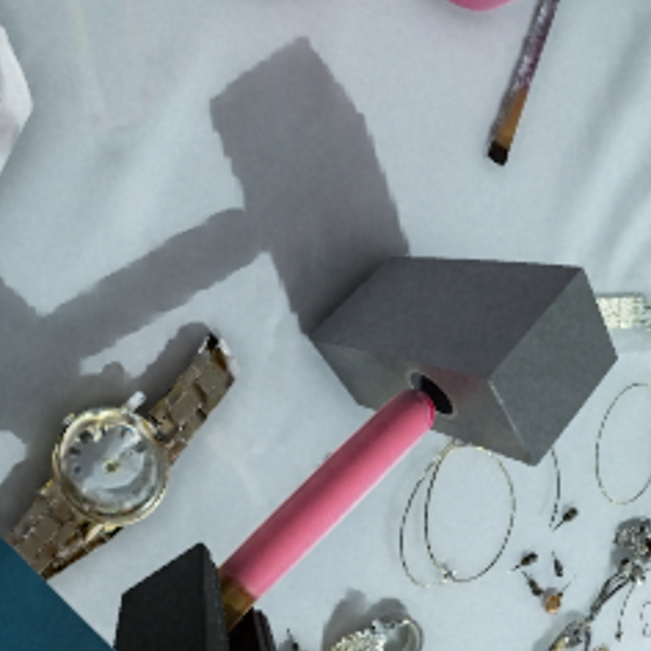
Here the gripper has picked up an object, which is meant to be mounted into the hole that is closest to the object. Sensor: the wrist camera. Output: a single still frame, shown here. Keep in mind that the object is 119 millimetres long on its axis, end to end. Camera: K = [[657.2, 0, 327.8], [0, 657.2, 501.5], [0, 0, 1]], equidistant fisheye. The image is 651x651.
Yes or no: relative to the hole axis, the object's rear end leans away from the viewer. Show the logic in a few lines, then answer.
If it were straight, the object would be seen about 69° from end-on
It's seen about 61° from end-on
Its rear end leans 69 - 61 = 8° toward the viewer, so its leading end points away from the viewer
=> No

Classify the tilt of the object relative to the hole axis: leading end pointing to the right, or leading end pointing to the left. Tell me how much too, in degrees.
Right, 3°

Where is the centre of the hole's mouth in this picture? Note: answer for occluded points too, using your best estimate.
(431, 394)

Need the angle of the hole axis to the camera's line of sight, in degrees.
68°

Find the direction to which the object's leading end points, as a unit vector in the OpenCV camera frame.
[0.68, -0.68, 0.28]

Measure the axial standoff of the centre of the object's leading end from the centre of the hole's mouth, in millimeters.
1.9 mm

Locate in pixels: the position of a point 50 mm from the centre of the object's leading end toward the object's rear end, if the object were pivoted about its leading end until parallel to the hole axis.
(301, 538)

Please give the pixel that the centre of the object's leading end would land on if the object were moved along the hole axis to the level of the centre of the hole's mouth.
(431, 393)

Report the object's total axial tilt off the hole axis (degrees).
8°
